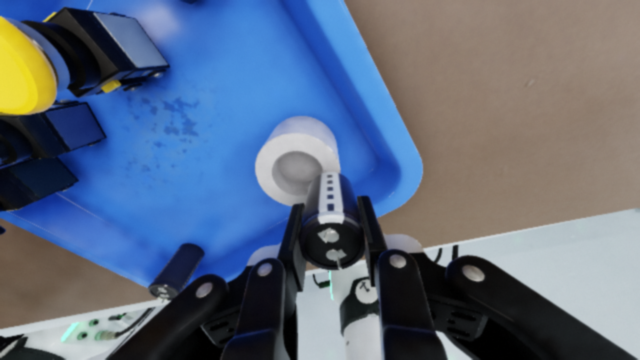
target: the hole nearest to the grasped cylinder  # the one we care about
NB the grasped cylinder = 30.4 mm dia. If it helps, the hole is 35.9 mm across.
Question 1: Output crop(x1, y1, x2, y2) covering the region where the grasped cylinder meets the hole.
crop(250, 80, 460, 290)
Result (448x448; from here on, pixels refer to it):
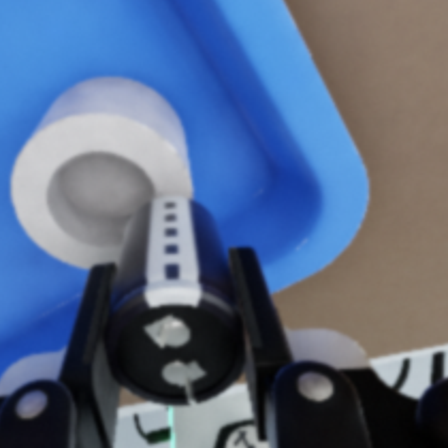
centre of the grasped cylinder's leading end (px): (172, 239)
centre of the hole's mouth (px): (102, 202)
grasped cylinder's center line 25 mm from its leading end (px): (173, 282)
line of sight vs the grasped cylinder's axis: 26 deg
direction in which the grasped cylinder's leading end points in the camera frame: [0.04, -0.39, 0.92]
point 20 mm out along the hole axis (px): (94, 238)
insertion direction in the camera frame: [0.02, -0.53, 0.84]
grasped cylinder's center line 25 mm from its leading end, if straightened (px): (175, 294)
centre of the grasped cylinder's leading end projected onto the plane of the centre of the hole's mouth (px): (171, 225)
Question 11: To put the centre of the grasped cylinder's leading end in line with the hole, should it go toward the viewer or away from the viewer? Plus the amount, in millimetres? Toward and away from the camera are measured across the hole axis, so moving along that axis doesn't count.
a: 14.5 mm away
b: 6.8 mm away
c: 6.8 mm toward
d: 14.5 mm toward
c
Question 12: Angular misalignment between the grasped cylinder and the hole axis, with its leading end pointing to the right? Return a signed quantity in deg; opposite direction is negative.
2
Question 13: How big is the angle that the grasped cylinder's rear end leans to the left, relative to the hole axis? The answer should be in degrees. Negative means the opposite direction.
2
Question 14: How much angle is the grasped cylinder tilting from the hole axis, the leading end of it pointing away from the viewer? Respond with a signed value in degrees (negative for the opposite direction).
9
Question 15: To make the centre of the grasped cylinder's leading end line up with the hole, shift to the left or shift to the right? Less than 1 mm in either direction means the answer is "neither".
left
